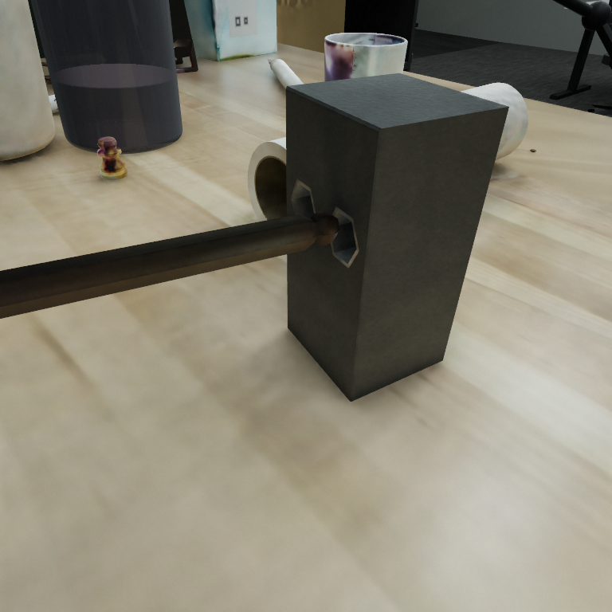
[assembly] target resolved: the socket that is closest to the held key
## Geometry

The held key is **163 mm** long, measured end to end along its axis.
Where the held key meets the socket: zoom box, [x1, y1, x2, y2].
[230, 150, 390, 310]
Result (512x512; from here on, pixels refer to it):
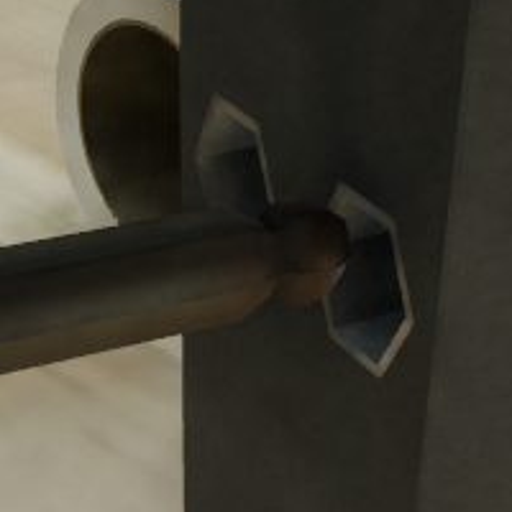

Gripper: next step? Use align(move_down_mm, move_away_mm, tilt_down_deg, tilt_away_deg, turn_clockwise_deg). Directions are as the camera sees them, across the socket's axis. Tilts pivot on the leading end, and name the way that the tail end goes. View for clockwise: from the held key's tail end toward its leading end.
align(4.0, 0.6, 3, 3, 0)

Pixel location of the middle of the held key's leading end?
x=334, y=242

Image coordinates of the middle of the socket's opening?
x=360, y=281

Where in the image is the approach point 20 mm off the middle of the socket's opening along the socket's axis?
x=167, y=334

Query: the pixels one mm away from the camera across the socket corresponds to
5.6

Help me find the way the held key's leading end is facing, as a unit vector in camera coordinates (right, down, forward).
[0.86, -0.25, 0.46]

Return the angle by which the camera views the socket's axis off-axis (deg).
59°

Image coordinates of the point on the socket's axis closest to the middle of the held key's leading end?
x=341, y=286

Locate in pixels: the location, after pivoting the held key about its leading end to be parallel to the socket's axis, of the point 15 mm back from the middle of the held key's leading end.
x=188, y=280

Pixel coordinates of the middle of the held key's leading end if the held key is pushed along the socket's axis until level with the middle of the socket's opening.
x=352, y=238
